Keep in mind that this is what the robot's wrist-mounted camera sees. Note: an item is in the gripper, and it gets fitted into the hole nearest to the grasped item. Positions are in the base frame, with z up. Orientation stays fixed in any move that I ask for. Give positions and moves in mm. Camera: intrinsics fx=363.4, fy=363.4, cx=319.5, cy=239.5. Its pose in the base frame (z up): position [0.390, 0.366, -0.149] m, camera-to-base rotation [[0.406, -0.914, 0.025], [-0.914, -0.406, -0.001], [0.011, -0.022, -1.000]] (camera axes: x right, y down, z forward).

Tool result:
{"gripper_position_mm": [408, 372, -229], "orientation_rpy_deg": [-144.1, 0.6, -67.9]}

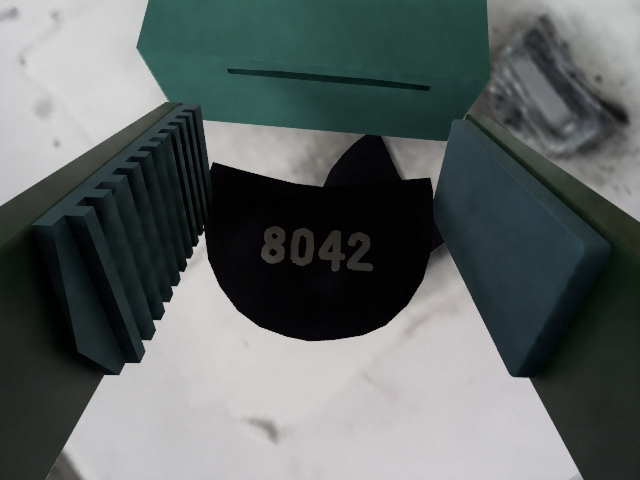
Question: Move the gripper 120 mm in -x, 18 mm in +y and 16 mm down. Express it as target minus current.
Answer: [-120, 18, -16]
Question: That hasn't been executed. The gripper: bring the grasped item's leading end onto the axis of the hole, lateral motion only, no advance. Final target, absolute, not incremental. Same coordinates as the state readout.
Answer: [407, 372, -231]
